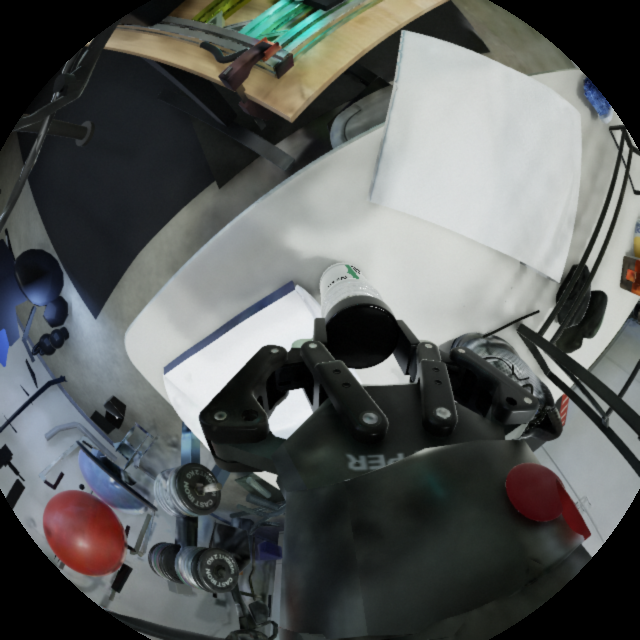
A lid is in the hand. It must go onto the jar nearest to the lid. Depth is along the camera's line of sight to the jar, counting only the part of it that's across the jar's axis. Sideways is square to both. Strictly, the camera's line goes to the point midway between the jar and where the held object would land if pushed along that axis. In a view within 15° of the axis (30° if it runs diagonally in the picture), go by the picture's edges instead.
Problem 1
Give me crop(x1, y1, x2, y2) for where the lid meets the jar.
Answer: crop(280, 270, 420, 410)
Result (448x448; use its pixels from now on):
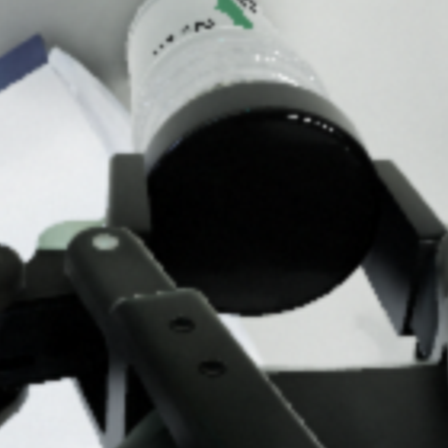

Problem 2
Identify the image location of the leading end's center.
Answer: (254, 188)

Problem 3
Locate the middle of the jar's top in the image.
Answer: (245, 162)

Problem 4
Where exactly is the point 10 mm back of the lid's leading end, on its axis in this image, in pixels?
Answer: (260, 214)

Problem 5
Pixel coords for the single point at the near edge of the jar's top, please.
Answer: (209, 72)

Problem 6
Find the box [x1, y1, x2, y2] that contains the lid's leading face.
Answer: [136, 79, 369, 282]

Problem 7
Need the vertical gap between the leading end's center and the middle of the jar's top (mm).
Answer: 4.3

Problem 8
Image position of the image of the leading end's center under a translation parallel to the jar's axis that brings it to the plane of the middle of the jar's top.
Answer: (251, 180)

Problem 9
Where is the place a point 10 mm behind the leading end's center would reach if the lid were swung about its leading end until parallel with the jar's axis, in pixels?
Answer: (262, 209)

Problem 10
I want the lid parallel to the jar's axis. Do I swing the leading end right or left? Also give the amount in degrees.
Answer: 4° left

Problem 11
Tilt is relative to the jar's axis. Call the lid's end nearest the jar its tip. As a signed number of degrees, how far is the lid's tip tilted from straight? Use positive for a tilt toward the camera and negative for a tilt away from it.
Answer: +6°

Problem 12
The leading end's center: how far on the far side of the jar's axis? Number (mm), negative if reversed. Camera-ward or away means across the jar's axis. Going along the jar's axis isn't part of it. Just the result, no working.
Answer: 4.5

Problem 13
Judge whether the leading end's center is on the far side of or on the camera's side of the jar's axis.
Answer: far side
